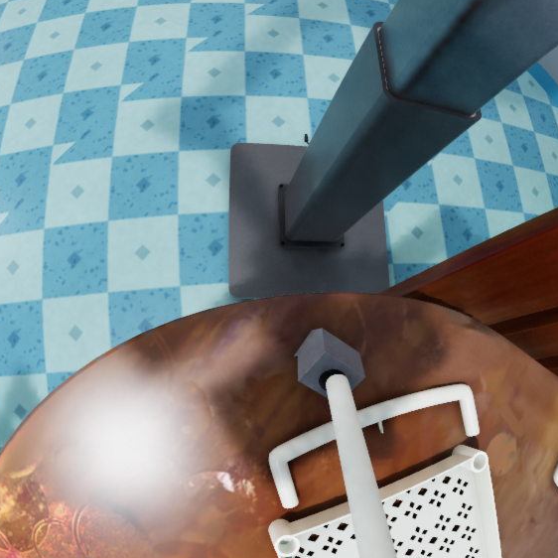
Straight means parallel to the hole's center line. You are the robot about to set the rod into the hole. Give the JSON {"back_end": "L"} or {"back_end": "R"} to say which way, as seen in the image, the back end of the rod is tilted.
{"back_end": "R"}
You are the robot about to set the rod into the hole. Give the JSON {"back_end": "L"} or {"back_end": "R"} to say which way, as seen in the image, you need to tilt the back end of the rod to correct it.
{"back_end": "L"}
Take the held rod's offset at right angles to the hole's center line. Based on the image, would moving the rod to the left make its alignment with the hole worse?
No
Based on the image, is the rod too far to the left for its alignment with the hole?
No
